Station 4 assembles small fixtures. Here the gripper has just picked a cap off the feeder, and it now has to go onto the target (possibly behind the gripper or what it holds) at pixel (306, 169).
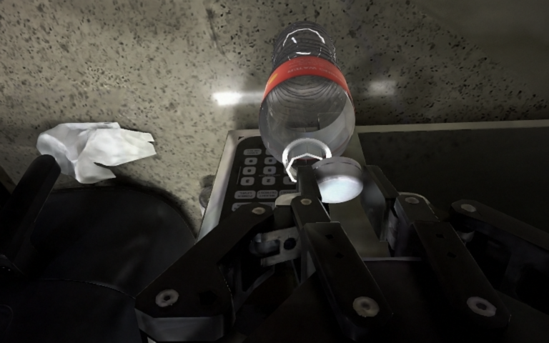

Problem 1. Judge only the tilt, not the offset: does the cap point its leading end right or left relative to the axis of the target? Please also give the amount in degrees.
1° left

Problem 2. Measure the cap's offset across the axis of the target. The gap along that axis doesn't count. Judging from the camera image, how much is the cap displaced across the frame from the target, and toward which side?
14.4 mm toward the right

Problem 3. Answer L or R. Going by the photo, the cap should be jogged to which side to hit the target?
L

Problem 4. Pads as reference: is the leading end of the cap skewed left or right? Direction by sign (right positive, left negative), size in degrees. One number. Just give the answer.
0

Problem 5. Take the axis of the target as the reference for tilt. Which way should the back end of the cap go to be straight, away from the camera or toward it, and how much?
Toward the camera, 17 degrees.

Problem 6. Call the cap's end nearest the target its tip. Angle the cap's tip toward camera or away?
away

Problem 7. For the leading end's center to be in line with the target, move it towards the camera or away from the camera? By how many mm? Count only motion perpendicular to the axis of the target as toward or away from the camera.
5.0 mm away

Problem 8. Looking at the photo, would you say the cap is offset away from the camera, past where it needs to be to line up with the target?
No
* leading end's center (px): (333, 171)
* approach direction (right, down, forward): [0.05, -0.63, 0.78]
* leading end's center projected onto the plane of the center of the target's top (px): (332, 160)
